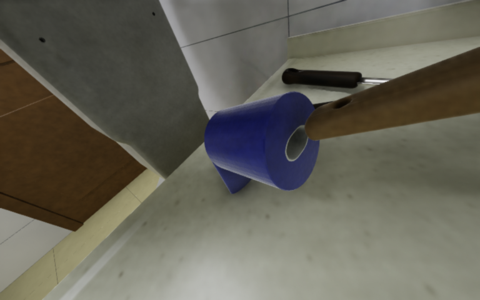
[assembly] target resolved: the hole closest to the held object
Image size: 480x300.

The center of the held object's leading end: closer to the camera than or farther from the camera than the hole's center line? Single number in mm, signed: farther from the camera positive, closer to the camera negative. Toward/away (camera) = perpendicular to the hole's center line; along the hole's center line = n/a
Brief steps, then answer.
Leading end at [309, 125], hole at [297, 142]
Gap along the axis ≈ 7.3 mm
Pushed straight in, it lands at [295, 125]
Its miss has a component of 3.0 px closer to the camera
Scale that way ≈ 1.05 px/mm
Offset = 3.0 / 1.05 = 2.9 mm
Answer: -2.9

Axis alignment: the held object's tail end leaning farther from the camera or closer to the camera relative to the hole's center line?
closer

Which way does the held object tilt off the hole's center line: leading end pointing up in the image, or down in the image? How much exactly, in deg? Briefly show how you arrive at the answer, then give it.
Leading end at [309, 125]
30 mm back along its center line: [405, 98]
If it were straight, that would be at [406, 120]
The difference has a component of 21.5 px up in the image
At about 3.39 px/mm, that's 21.5 / 3.39 = 6.3 mm
Its tail end leans asin(6.3 / 30) = 12° that way, so its leading end points down in the image
Answer: 12° down

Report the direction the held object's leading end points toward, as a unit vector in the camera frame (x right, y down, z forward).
[-0.56, 0.12, 0.82]

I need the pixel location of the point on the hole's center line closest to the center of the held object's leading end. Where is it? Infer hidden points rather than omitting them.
[311, 143]
